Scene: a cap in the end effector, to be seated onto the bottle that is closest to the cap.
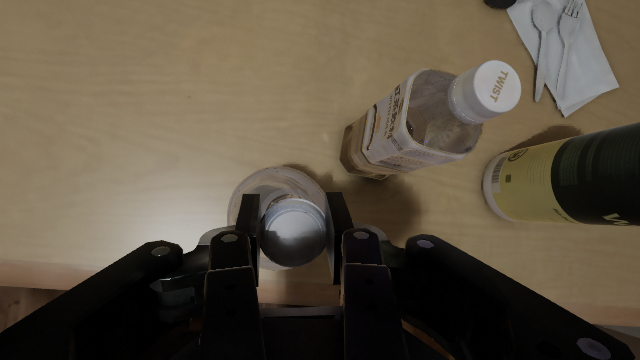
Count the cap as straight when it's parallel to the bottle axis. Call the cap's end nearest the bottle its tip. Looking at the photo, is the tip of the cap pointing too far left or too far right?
It's pointing too far right.
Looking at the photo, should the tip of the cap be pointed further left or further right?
It should be pointed further left.
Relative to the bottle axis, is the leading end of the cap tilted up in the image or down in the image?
up
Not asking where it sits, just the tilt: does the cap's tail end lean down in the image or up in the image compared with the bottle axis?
down
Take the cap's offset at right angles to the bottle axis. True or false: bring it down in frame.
False
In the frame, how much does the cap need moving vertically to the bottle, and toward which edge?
4.7 mm, toward the top edge
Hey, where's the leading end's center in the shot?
(293, 231)
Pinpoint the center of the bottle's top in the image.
(289, 218)
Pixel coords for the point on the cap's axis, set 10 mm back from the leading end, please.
(294, 234)
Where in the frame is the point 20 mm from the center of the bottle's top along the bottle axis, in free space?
(295, 219)
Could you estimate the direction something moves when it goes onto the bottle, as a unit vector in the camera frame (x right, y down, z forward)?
[-0.21, 0.09, 0.97]
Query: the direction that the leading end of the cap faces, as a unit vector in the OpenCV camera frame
[-0.10, 0.00, 0.99]
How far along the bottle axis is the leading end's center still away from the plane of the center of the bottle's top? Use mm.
Can't tell exactly from nearly end-on: roughly 16 to 36 mm. A look from the side would settle it.
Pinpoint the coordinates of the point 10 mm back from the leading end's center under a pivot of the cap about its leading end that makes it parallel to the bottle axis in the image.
(297, 232)
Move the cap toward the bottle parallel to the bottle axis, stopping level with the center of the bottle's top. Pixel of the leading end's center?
(285, 228)
